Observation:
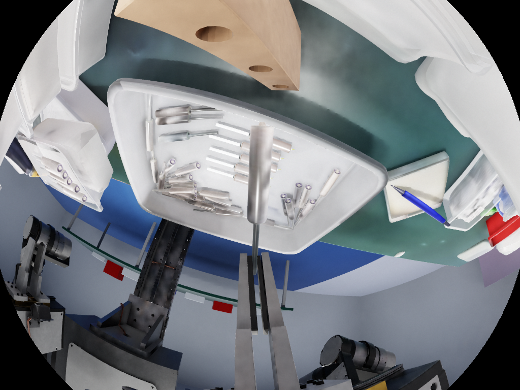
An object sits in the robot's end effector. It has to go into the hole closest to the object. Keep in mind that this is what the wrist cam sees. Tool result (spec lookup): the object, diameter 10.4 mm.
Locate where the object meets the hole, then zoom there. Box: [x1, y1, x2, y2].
[200, 40, 390, 230]
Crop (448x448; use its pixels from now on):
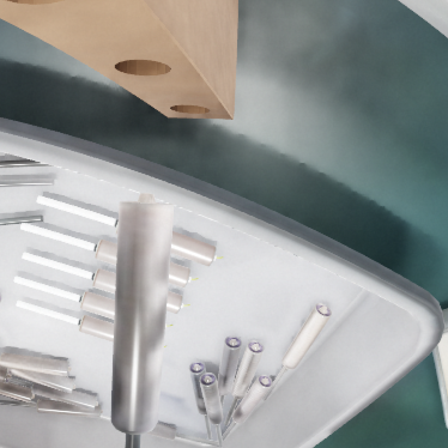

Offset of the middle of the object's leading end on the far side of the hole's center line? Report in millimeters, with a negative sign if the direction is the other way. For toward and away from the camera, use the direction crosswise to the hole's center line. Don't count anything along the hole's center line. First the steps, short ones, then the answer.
Leading end at (147, 192), hole at (142, 68)
Gap along the axis ≈ 26.5 mm
Pushed straight in, it lands at (154, 62)
Its miss has a component of 6.5 px closer to the camera
Scale that way ≈ 1.47 px/mm
Offset = 6.5 / 1.47 = 4.4 mm
Final answer: -4.4

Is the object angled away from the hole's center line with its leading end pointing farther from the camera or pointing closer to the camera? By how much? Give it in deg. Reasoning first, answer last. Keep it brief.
Leading end at (147, 192)
50 mm back along its center line: (133, 425)
If it were straight, that would be at (134, 427)
The difference has a component of 1.5 px farther from the camera
At about 2.17 px/mm, that's 1.5 / 2.17 = 0.7 mm
Its back end leans asin(0.7 / 50) = 1° that way, so its leading end points closer to the camera
Final answer: Closer, 1°

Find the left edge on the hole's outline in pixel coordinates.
(114, 67)

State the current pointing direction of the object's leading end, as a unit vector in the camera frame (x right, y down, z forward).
[0.06, -0.93, -0.37]

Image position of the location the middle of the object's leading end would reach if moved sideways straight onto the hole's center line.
(135, 192)
